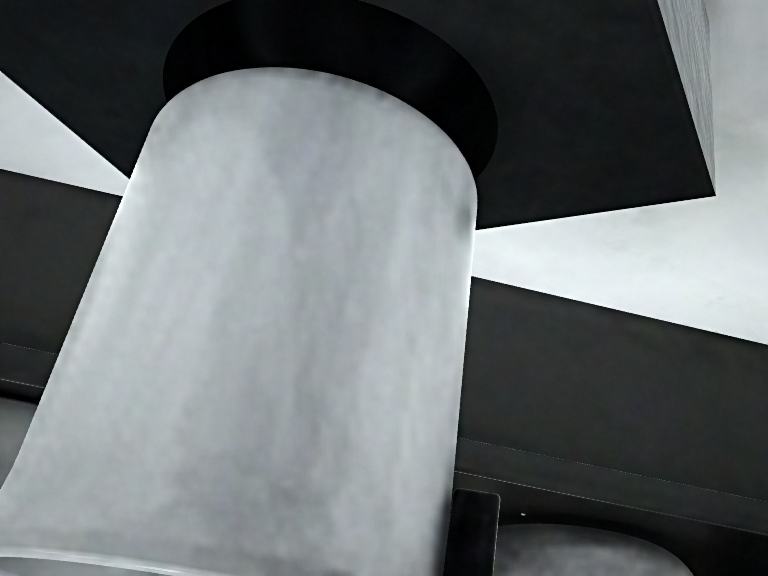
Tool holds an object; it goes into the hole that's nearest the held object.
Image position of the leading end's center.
(317, 167)
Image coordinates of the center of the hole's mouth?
(329, 121)
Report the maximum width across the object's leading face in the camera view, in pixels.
310 px
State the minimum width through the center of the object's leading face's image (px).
174 px
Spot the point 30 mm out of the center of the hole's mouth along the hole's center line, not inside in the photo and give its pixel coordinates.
(301, 245)
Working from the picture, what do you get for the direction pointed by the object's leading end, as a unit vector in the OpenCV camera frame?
[0.16, -0.88, 0.45]
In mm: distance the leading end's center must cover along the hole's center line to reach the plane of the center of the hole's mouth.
13.8 mm
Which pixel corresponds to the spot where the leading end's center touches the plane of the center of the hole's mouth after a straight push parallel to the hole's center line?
(329, 112)
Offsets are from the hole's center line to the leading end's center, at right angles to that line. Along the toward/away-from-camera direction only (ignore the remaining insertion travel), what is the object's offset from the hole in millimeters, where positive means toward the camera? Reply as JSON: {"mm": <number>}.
{"mm": 3.1}
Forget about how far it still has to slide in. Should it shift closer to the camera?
No
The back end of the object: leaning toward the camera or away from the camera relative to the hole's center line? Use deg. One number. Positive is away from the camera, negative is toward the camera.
0.9
